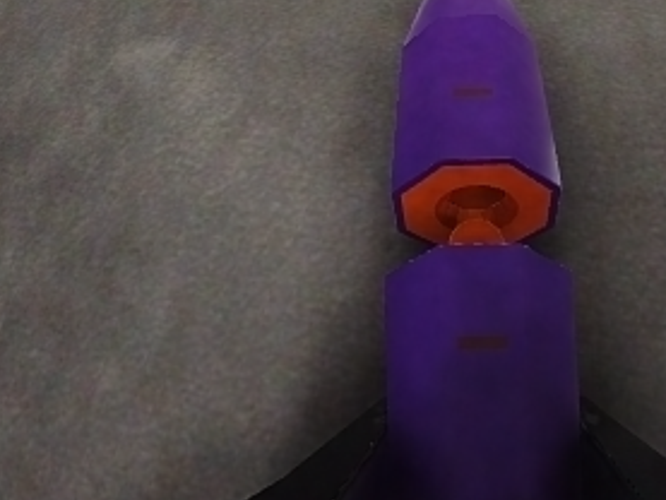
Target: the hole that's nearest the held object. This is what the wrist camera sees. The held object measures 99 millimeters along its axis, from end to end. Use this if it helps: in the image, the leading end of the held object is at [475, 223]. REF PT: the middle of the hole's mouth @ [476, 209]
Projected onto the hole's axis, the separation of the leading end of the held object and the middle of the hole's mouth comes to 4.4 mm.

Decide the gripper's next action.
Shift the held object 2 mm away from the camera. Then slide it straight in.
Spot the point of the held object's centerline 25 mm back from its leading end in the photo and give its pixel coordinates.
[480, 337]
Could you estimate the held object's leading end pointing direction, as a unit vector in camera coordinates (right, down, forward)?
[-0.02, -0.91, 0.41]
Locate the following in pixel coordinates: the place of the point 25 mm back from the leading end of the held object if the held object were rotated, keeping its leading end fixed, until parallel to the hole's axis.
[480, 337]
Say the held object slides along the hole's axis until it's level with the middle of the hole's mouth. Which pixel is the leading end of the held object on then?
[474, 205]
